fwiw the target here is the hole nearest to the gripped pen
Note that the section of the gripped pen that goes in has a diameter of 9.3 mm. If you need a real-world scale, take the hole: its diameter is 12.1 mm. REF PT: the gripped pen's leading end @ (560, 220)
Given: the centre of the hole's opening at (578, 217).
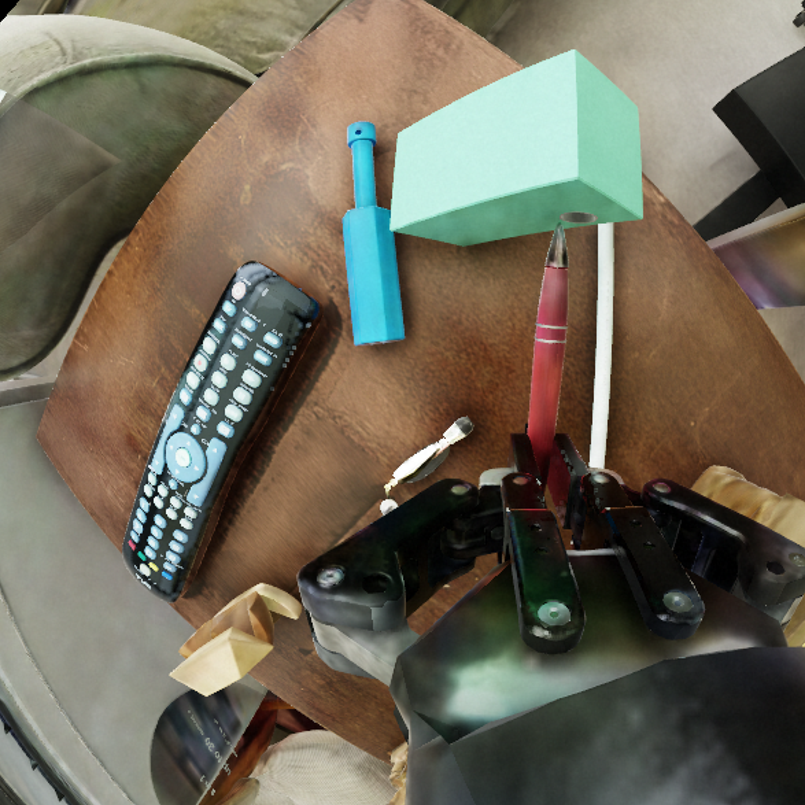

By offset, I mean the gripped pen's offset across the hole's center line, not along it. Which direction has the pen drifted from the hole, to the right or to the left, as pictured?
It has drifted to the left.
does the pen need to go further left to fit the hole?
no
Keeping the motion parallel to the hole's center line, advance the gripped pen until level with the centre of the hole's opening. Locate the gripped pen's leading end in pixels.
(560, 213)
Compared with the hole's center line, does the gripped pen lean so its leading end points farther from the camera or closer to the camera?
closer
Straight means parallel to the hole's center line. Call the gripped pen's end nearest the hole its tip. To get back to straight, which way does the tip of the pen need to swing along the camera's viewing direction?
Away from the camera
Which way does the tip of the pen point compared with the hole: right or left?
Right
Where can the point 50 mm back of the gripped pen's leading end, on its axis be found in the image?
(548, 359)
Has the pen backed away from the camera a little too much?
No
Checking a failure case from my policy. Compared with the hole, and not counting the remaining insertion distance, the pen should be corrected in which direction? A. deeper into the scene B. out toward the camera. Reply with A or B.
A
